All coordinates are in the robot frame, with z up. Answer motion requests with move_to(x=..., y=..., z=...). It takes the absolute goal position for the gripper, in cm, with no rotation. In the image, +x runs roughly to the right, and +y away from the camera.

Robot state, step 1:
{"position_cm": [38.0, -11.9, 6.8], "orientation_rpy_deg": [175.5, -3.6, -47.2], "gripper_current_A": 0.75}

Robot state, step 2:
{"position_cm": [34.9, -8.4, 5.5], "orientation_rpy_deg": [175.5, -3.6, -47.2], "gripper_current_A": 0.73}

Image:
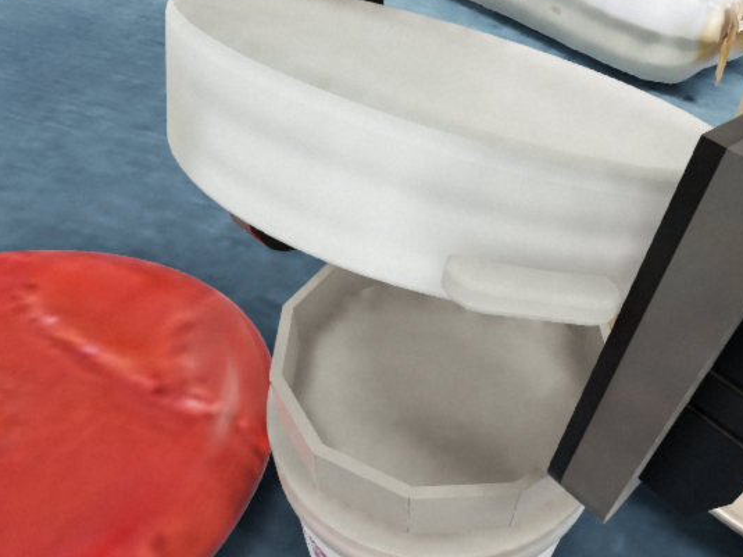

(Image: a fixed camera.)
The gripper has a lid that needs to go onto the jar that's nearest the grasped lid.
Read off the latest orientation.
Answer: [175.5, -3.6, -47.2]
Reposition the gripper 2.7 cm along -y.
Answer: move_to(x=34.9, y=-11.1, z=5.5)
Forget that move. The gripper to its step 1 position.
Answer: move_to(x=38.0, y=-11.9, z=6.8)
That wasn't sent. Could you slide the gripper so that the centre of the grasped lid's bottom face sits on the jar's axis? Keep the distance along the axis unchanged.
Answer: move_to(x=35.0, y=-8.4, z=5.5)
